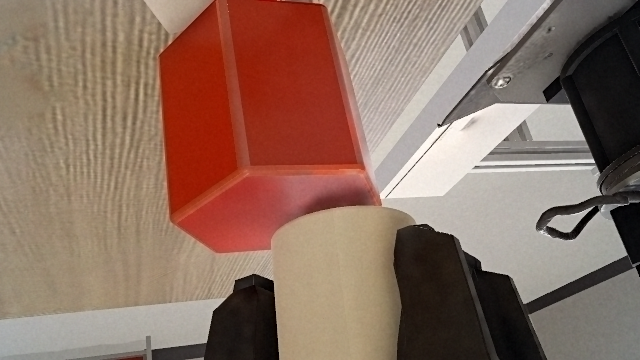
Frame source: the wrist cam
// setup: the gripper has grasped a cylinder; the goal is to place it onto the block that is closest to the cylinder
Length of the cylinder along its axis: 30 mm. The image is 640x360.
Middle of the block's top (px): (283, 217)
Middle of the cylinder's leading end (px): (343, 233)
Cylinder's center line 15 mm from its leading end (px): (353, 309)
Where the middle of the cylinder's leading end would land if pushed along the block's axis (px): (337, 207)
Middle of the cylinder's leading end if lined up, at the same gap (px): (287, 243)
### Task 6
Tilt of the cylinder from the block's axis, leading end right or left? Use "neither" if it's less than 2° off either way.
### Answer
Right
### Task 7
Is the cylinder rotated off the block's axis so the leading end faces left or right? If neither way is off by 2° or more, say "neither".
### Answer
Right
